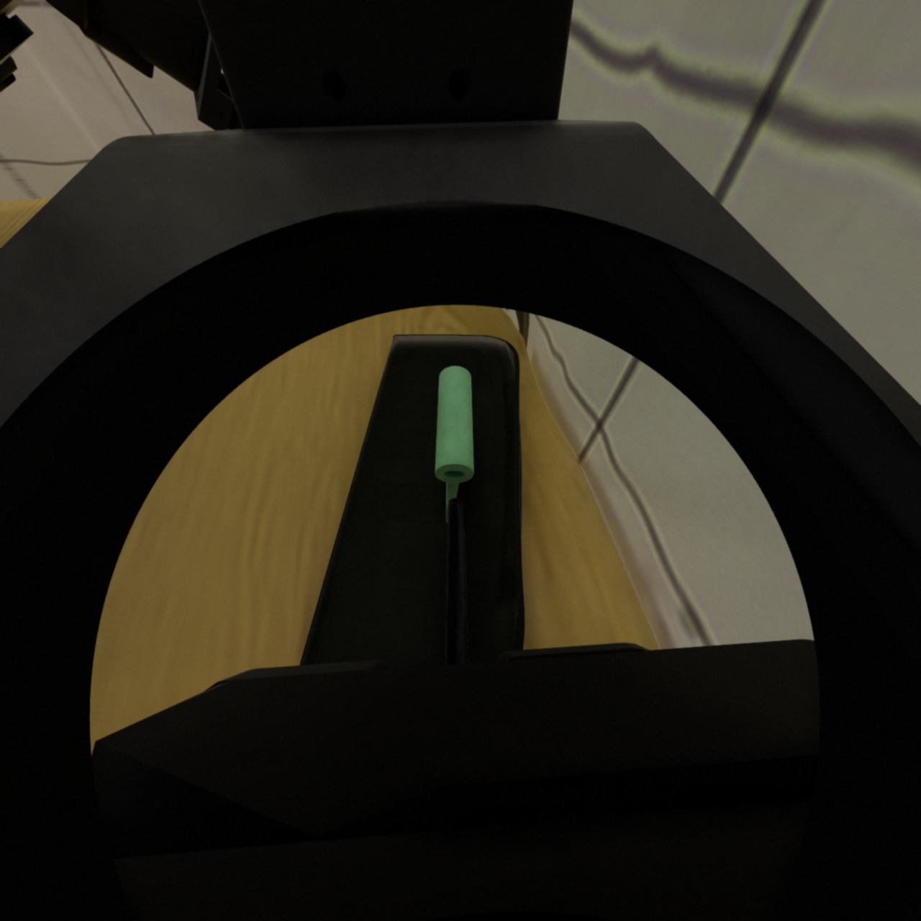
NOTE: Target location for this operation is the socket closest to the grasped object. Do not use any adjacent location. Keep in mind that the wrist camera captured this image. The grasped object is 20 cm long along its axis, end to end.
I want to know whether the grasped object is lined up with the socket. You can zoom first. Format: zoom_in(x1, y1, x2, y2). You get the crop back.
zoom_in(360, 420, 530, 590)
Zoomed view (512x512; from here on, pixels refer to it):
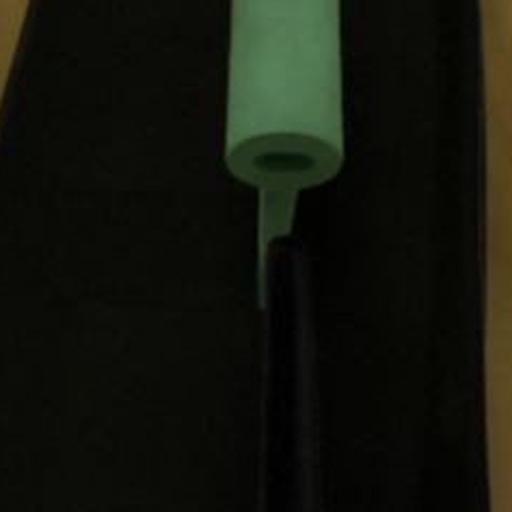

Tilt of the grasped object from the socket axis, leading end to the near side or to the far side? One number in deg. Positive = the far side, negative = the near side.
-15

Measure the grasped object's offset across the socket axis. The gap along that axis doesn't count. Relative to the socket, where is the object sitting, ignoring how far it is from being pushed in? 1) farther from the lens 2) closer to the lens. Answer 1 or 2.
1

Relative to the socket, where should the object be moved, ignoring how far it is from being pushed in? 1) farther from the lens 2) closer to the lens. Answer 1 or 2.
2

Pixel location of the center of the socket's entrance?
(284, 162)

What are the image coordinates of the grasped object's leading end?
(286, 235)

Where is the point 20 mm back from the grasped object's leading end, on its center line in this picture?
(286, 424)

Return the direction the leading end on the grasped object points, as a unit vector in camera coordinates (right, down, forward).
[-0.01, -0.95, 0.30]

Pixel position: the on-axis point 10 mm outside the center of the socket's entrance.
(283, 242)

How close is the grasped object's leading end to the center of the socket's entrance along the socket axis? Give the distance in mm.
8.5 mm

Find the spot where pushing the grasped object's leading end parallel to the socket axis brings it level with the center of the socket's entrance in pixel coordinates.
(286, 169)

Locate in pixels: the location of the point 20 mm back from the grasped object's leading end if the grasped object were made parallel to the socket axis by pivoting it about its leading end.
(285, 416)
